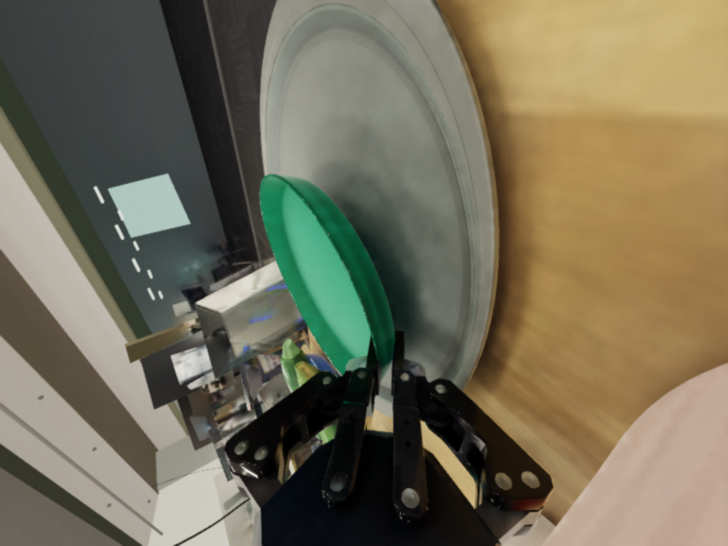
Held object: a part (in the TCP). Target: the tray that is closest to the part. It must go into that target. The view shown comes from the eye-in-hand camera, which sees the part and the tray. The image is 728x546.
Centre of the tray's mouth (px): (327, 248)
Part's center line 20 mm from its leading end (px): (311, 288)
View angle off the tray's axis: 67°
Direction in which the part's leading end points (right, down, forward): [0.81, -0.41, 0.42]
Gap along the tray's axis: 11.3 mm
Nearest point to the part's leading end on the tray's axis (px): (316, 251)
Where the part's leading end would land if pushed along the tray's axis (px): (343, 274)
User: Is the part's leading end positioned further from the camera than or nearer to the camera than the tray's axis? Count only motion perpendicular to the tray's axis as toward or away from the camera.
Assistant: Nearer
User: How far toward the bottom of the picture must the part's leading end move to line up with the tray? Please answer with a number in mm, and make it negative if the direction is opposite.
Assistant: -26.7
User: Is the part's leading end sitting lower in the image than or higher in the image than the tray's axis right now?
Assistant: Lower
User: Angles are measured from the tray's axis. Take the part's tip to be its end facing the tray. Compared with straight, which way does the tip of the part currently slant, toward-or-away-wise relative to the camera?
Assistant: Toward the camera
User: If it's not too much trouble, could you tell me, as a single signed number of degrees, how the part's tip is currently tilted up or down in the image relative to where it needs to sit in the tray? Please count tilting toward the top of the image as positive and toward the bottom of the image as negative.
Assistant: +7°
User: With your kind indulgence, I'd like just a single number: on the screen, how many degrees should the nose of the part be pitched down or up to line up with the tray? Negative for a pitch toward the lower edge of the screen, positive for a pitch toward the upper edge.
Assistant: -7°
